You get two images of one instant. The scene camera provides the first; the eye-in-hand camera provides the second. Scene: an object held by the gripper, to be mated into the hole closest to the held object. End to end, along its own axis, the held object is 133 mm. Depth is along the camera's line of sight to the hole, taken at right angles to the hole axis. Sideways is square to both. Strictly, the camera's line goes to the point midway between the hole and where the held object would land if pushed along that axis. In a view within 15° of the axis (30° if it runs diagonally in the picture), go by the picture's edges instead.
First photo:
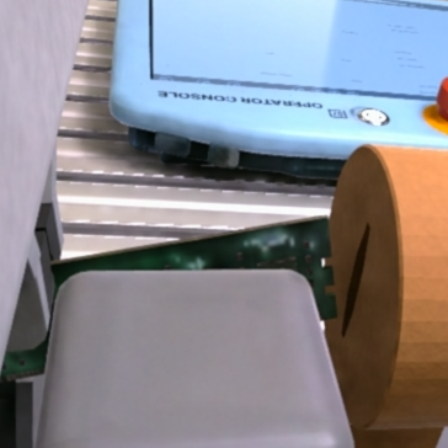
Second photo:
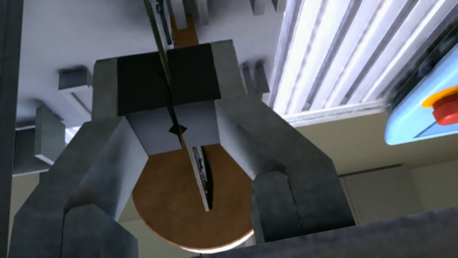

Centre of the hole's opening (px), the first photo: (354, 282)
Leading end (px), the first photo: (332, 268)
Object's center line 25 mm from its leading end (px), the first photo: (220, 288)
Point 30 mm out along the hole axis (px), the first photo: (222, 279)
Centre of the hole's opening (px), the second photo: (203, 171)
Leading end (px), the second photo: (203, 177)
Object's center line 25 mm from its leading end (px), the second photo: (193, 143)
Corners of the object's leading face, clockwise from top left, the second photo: (197, 149), (200, 148), (208, 210), (206, 211)
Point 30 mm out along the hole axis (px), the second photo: (196, 148)
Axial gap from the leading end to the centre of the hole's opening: 6.1 mm
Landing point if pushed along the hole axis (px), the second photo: (204, 181)
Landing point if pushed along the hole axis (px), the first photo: (358, 268)

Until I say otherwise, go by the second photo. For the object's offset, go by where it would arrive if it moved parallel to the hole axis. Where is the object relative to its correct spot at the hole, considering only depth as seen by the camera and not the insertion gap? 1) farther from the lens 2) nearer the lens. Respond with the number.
2

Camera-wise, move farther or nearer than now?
Farther

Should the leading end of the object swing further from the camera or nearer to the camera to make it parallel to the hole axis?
Further

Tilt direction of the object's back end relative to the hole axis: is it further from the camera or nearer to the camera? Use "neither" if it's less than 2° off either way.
Further
